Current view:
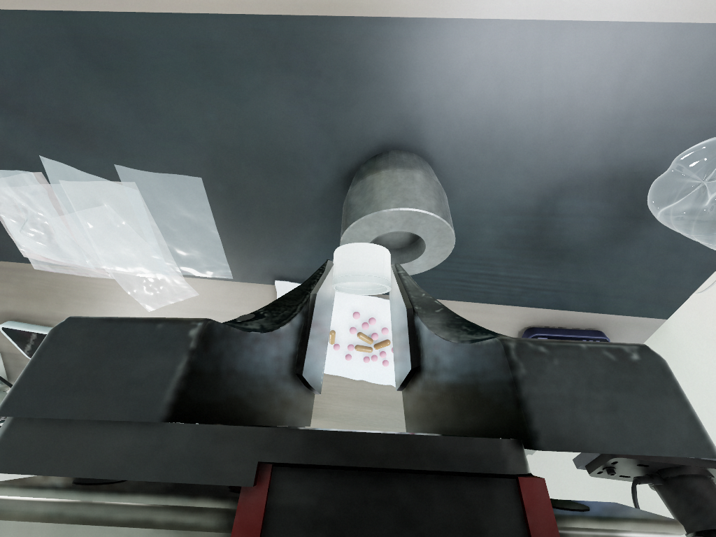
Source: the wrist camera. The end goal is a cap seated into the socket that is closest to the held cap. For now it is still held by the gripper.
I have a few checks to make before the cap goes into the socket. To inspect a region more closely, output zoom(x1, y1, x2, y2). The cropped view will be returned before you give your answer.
zoom(270, 170, 460, 360)
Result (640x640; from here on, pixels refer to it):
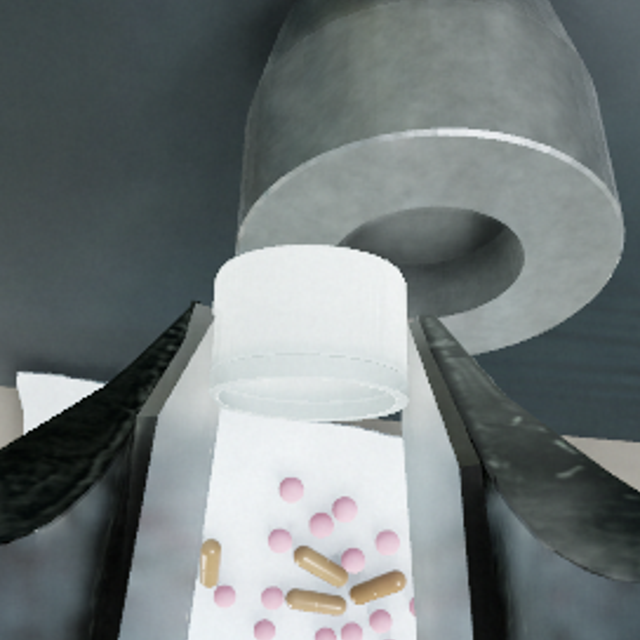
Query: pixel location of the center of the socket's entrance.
(425, 268)
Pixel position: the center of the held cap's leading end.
(310, 278)
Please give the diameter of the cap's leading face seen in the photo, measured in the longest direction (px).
189 px
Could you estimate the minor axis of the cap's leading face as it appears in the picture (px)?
67 px
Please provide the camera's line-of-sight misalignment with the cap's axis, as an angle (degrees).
69 deg
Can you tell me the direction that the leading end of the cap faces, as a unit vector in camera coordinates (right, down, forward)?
[0.04, -0.95, 0.30]
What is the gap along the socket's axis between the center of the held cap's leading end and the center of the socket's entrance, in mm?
4.4 mm
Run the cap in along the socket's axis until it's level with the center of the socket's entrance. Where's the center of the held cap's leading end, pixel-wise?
(310, 257)
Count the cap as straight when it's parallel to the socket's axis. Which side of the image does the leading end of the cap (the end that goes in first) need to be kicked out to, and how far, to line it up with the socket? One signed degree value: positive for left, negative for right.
2°
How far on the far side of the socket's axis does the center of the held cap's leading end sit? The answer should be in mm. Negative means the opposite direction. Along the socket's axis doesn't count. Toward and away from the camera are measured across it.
-4.0
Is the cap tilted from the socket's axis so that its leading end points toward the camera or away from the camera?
toward
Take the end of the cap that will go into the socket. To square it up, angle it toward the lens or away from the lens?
Away from the lens
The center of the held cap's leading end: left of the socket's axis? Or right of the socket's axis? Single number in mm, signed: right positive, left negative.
-19.3
